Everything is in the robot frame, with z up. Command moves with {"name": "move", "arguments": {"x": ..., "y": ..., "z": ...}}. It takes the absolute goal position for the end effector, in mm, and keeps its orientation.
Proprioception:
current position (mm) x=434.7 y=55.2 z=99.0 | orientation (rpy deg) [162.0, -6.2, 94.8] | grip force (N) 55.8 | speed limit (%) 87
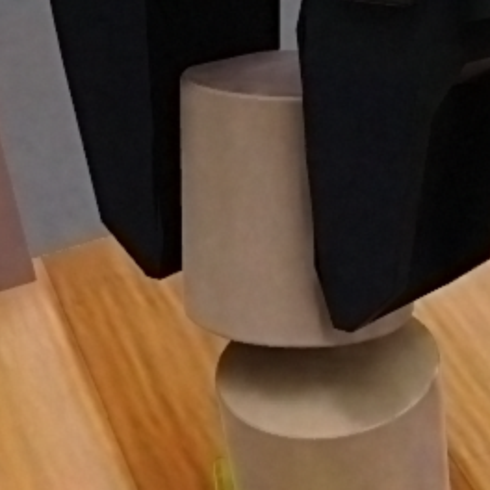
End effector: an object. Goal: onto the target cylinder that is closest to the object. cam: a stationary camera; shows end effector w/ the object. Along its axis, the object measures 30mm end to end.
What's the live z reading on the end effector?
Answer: 99.0 mm
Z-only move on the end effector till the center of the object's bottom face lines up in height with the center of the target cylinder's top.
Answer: {"name": "move", "arguments": {"x": 434.7, "y": 55.2, "z": 94.3}}
